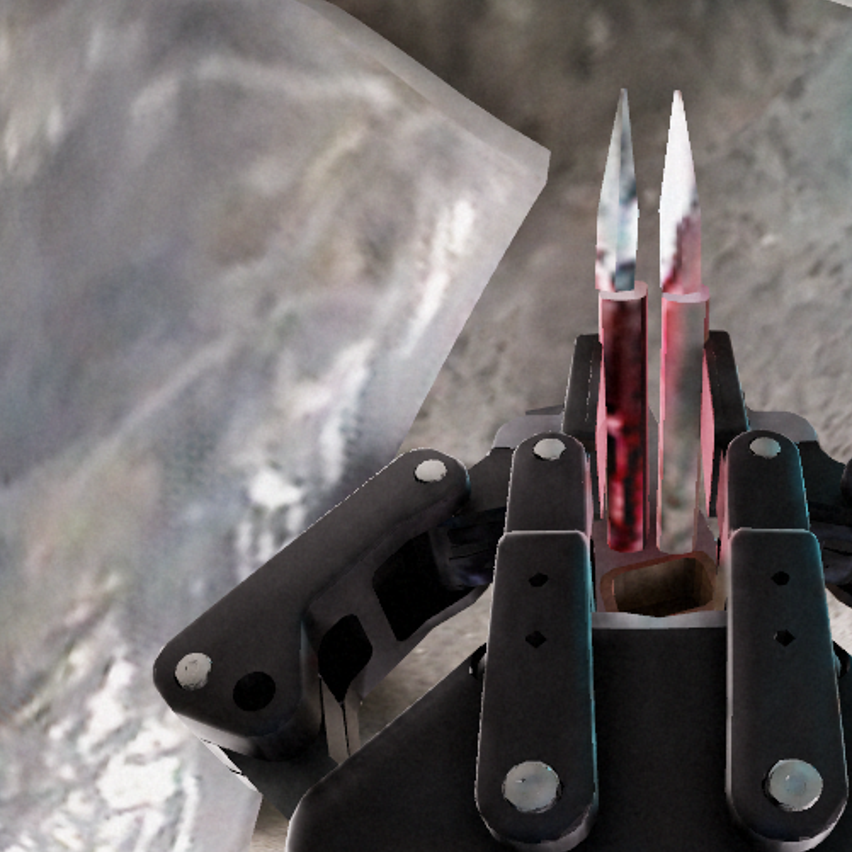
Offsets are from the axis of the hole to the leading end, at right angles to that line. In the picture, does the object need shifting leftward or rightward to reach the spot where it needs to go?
It needs shifting rightward.
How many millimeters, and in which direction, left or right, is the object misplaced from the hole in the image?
2.8 mm, left
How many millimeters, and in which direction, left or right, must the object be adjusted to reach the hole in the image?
2.8 mm, right
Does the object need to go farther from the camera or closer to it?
Closer to the camera, by 14.0 mm.
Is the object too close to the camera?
No.
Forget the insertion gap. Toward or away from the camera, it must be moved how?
Toward the camera
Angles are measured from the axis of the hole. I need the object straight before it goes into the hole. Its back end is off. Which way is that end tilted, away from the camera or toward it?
Away from the camera.
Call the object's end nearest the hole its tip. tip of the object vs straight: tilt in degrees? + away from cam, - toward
-12°
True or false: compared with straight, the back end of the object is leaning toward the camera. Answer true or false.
false
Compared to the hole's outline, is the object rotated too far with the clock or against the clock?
with
